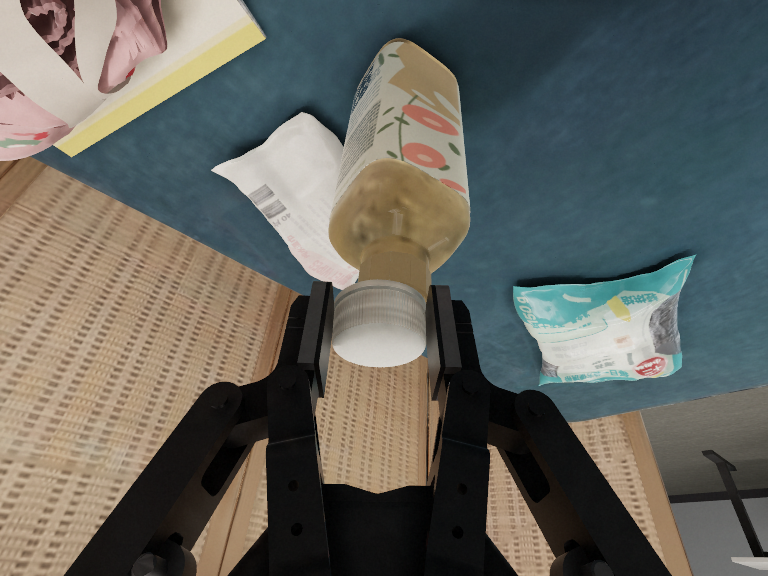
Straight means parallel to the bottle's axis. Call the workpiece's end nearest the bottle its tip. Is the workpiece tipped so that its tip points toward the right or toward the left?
Its tip points toward the left.
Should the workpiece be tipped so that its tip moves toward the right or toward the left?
Its tip should move toward the right.
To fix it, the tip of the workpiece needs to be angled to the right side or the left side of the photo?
It needs to be angled to the right side.
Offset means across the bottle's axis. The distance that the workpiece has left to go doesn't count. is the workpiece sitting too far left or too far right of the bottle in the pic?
too far left
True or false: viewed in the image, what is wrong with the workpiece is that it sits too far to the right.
False
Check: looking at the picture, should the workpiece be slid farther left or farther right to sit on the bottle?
Farther right
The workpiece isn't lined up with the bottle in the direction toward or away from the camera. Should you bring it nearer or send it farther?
Farther
